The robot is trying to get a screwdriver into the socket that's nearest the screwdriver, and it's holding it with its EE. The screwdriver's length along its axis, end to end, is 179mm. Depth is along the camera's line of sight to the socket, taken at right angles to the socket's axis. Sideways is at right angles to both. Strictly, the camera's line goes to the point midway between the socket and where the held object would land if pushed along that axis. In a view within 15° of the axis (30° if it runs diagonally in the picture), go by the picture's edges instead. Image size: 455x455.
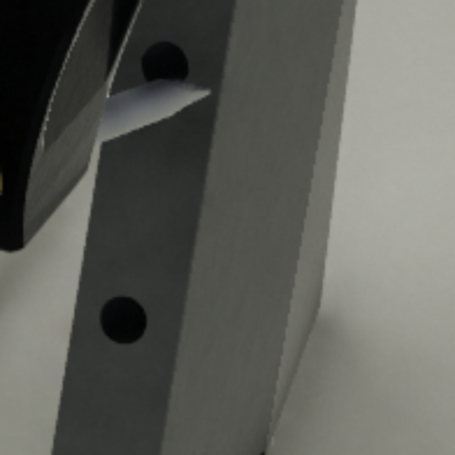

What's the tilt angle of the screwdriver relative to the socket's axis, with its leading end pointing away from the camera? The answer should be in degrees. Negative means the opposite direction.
1
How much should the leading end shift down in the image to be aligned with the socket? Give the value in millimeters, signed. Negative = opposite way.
-4.0
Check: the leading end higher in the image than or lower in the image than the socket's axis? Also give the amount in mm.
Lower, 4.0 mm
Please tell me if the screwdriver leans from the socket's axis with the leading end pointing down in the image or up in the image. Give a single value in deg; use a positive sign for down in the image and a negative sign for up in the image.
1
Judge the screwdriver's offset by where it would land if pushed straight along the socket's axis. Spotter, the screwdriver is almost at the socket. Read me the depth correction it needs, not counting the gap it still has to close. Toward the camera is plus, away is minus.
-5.7 mm
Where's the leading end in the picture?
(191, 87)
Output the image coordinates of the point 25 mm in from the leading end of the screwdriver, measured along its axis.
(129, 110)
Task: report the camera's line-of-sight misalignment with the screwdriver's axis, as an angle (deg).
20°
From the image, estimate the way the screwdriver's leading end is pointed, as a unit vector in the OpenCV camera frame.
[0.25, -0.16, 0.95]
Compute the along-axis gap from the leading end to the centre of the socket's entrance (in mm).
8.8 mm
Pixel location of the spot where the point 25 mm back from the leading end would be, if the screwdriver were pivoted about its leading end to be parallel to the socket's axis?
(127, 114)
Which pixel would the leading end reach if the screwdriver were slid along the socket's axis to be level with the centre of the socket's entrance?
(213, 77)
